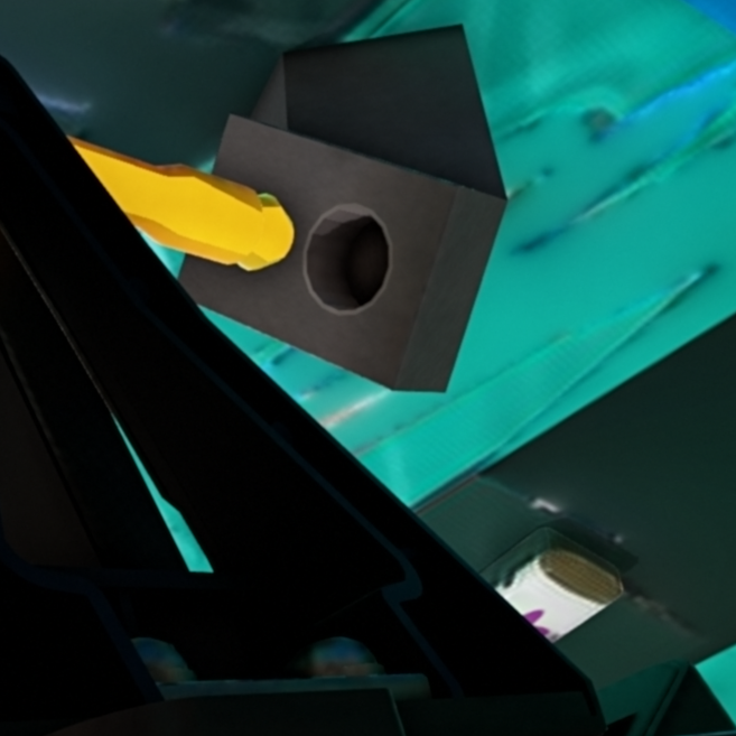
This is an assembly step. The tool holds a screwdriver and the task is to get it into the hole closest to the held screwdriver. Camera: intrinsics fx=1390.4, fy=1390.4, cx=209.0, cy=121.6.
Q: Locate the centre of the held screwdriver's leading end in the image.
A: (277, 238)
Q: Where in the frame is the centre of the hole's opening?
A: (346, 258)
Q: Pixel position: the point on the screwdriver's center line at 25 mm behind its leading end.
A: (122, 188)
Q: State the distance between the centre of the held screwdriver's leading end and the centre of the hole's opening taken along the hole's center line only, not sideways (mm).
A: 10 mm
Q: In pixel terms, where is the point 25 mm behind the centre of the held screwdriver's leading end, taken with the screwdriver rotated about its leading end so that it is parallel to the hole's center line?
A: (154, 214)
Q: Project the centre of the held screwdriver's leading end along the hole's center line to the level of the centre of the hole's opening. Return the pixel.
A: (317, 245)
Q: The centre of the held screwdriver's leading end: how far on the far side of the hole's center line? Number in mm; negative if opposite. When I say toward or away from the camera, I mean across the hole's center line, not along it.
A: +5
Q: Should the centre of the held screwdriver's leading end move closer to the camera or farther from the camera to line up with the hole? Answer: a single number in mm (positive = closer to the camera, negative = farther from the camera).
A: +5
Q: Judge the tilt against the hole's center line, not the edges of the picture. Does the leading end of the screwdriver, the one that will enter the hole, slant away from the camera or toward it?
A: toward
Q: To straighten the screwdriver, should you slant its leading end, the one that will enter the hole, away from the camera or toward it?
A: away
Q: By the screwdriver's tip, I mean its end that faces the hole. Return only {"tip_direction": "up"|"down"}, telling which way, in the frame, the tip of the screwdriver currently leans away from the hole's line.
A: {"tip_direction": "down"}
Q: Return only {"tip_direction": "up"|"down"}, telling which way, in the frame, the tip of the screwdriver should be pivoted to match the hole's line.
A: {"tip_direction": "up"}
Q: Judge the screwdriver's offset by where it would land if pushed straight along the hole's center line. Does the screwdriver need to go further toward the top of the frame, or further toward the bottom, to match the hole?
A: Further toward the bottom
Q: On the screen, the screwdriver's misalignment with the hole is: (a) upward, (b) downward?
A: (a) upward
